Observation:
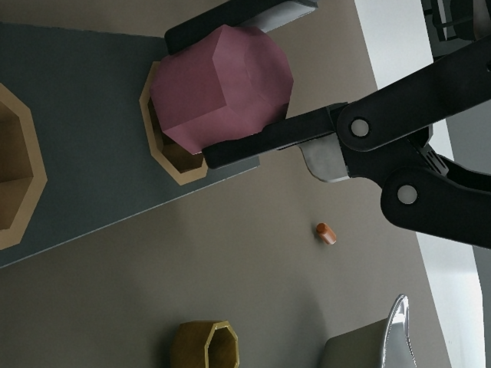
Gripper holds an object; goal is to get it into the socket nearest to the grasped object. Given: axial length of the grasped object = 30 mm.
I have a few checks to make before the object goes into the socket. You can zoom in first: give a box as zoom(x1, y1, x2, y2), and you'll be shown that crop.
zoom(110, 0, 340, 230)
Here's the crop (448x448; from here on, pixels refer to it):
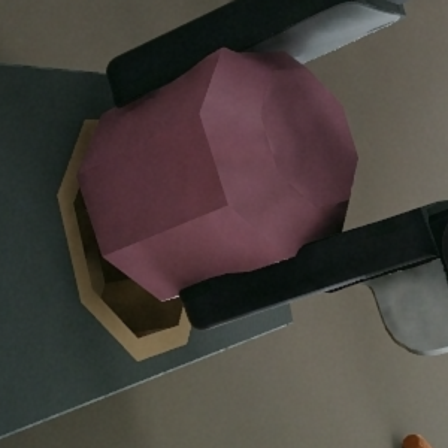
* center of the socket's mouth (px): x=138, y=237
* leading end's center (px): x=158, y=203
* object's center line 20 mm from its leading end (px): x=255, y=161
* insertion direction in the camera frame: [-0.88, 0.13, 0.45]
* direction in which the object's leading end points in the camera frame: [-0.73, 0.19, 0.66]
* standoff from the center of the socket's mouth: 5.9 mm
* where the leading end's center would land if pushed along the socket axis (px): x=125, y=211

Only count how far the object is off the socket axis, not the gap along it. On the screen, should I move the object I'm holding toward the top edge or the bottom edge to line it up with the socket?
bottom

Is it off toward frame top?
Yes

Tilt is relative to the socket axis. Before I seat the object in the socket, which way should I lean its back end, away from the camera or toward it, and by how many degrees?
Away from the camera, by 14 degrees.

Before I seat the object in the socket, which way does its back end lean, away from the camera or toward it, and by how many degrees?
Toward the camera, by 14 degrees.

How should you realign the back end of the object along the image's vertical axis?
Tilt it down

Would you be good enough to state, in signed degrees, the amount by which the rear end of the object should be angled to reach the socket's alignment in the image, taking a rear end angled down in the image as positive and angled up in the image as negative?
+7°

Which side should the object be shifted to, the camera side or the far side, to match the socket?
The far side, 1.8 mm.

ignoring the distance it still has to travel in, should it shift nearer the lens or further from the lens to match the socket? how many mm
further from the lens, 1.8 mm
